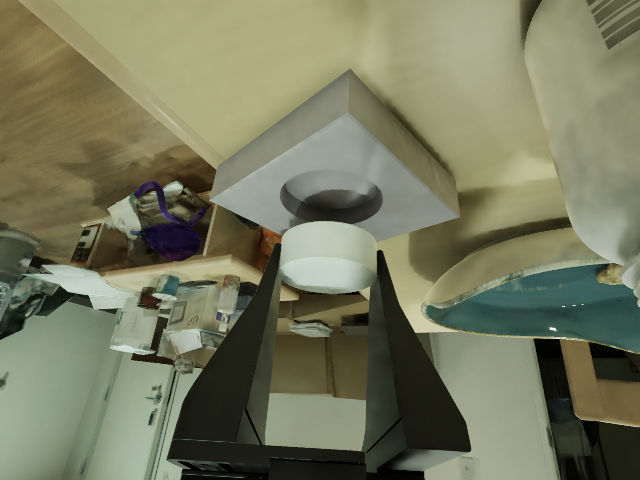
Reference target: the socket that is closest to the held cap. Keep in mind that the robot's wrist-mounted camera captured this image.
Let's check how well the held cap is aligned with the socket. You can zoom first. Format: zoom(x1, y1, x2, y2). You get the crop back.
zoom(260, 140, 430, 310)
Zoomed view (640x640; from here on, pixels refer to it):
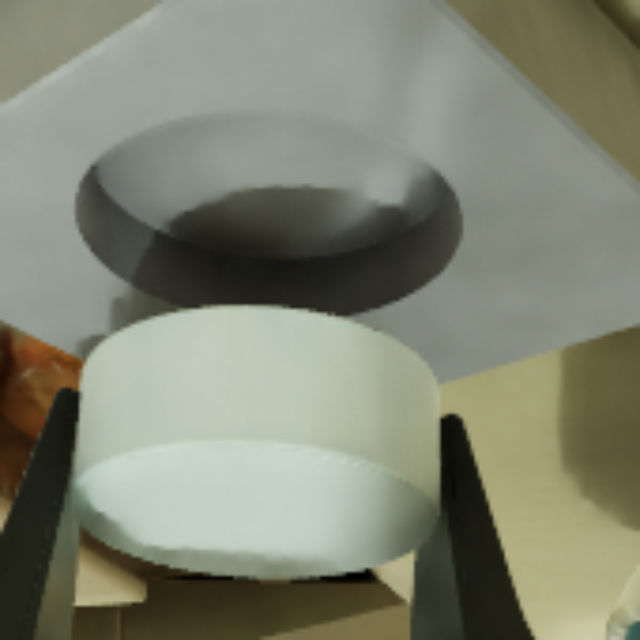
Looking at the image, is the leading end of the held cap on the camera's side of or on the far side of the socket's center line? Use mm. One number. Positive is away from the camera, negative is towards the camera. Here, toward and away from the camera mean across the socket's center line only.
13.3
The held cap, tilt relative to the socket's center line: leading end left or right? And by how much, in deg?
1° left
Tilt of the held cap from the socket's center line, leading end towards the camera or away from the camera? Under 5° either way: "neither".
neither
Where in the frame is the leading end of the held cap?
(259, 393)
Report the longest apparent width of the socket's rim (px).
387
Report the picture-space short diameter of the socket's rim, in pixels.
210
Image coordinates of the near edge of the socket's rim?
(274, 110)
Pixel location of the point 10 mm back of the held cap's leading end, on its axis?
(255, 467)
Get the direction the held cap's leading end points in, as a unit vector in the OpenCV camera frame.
[0.06, -0.89, 0.45]
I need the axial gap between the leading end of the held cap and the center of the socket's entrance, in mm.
15.6
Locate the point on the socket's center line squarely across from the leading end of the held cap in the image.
(259, 344)
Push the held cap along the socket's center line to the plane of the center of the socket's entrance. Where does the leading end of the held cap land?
(265, 285)
